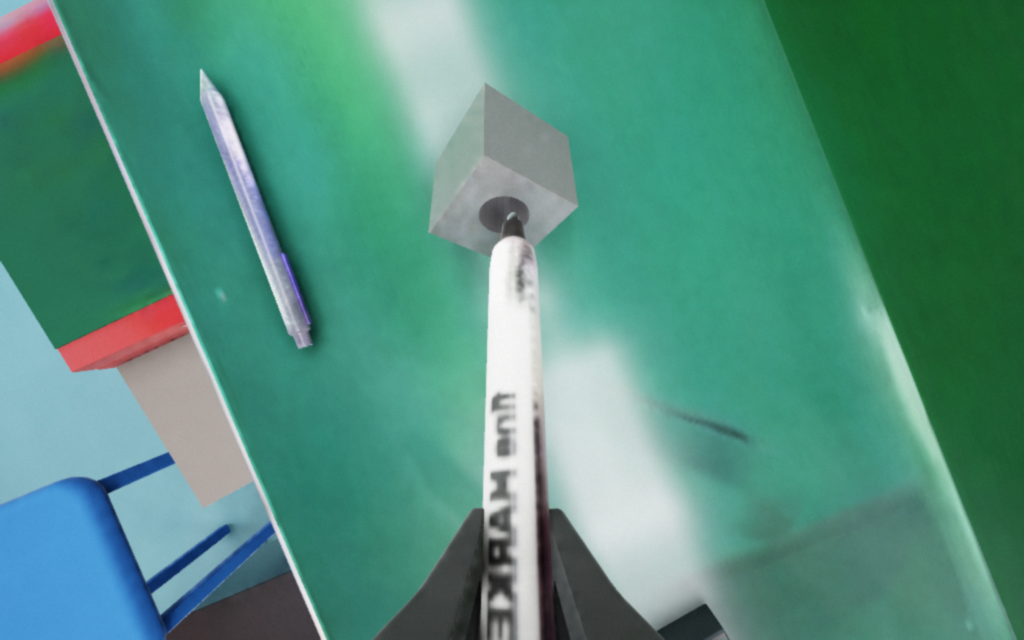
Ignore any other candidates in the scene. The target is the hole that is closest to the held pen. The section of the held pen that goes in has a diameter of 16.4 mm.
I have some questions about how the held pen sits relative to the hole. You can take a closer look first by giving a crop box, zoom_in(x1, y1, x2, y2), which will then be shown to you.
zoom_in(410, 130, 670, 390)
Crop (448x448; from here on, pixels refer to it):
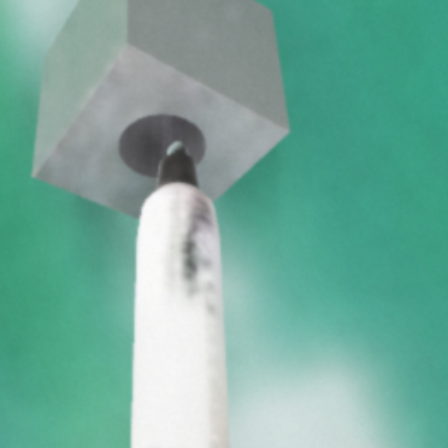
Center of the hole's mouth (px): x=162, y=148
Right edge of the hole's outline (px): x=206, y=146
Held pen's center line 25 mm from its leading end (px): x=178, y=235
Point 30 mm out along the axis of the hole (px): x=164, y=257
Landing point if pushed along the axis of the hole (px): x=177, y=136
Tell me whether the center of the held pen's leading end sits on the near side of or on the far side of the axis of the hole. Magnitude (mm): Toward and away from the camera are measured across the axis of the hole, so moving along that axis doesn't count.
Near side, 3.5 mm
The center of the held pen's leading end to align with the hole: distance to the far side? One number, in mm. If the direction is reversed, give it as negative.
3.5
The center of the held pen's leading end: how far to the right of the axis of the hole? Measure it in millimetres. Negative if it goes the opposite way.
3.4
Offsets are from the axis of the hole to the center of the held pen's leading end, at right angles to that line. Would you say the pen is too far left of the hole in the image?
No
